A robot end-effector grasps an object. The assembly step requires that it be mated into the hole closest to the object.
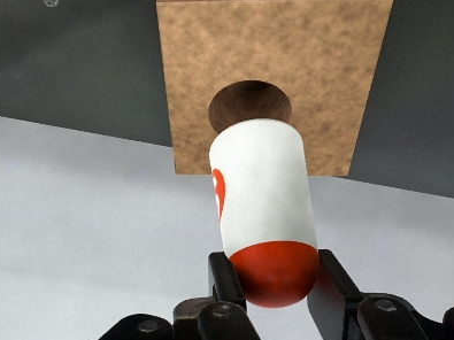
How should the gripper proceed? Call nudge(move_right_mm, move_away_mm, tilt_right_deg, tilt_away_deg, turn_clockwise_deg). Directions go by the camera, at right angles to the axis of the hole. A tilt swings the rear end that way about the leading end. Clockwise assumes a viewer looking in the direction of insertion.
nudge(-1.8, 9.5, -6, -9, 0)
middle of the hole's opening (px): (249, 114)
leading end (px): (254, 145)
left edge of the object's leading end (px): (210, 150)
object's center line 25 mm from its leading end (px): (263, 203)
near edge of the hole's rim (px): (248, 80)
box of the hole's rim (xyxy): [208, 80, 291, 144]
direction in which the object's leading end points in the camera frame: [-0.04, -0.85, 0.52]
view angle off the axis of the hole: 40°
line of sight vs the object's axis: 53°
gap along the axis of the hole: 29 mm
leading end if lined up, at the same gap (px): (250, 163)
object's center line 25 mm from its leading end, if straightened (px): (255, 197)
